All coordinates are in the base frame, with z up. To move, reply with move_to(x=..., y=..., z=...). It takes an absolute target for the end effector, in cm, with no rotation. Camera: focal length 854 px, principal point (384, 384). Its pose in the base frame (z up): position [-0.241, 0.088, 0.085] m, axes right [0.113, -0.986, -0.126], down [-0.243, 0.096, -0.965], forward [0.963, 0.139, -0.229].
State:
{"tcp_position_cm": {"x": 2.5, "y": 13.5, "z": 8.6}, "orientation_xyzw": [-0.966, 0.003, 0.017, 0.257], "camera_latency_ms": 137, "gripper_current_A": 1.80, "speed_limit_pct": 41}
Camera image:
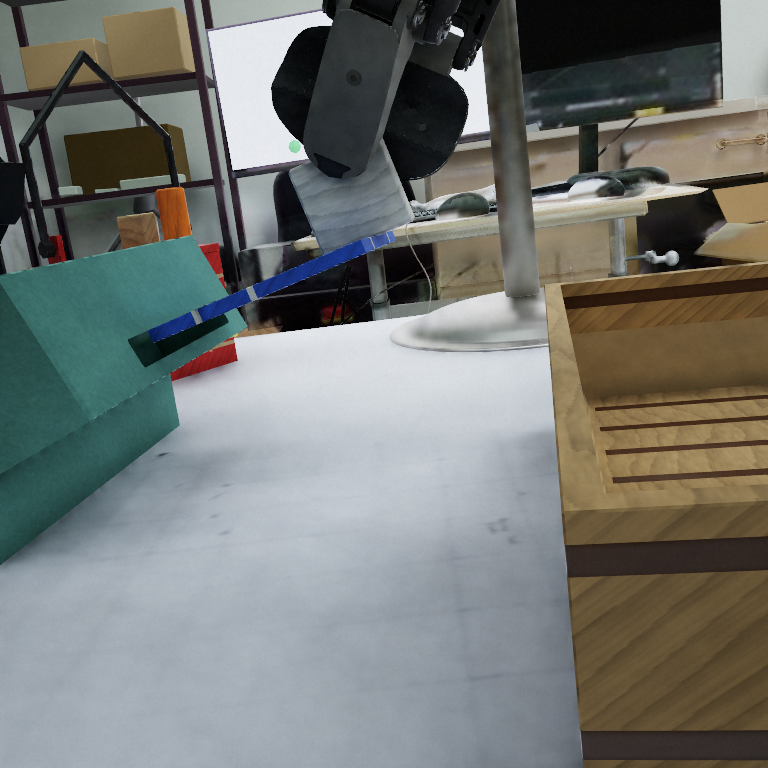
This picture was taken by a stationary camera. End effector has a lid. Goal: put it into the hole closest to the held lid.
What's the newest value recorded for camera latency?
137 ms
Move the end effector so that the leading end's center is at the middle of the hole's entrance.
move_to(x=2.6, y=13.8, z=8.3)
